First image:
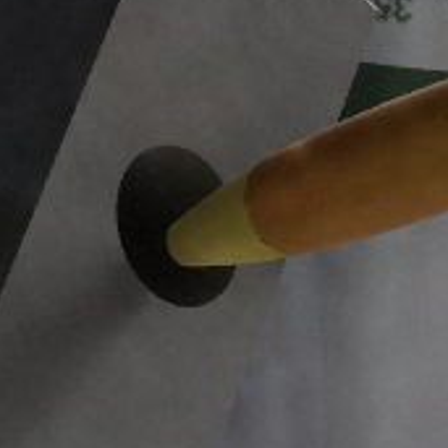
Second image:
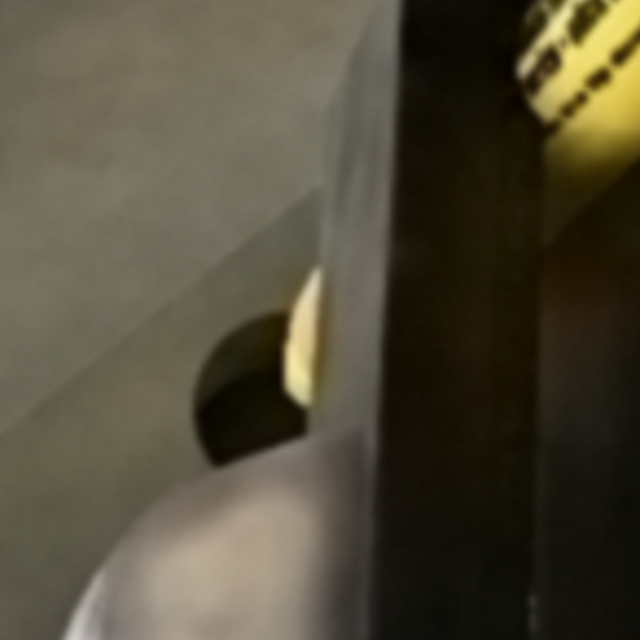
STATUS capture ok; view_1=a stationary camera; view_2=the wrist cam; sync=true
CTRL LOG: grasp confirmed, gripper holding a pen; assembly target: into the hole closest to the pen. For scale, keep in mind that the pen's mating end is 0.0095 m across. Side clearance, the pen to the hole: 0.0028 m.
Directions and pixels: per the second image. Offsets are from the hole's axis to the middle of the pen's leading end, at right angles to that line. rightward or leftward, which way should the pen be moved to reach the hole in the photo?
leftward

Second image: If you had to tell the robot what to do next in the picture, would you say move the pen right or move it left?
I'd say move it left.

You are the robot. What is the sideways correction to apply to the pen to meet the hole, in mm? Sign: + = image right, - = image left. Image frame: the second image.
-0.8 mm

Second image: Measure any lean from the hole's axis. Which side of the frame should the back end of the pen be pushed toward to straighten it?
Left

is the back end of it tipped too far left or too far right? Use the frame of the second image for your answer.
right

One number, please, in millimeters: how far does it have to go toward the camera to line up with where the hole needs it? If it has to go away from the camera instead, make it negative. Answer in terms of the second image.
+2.0 mm
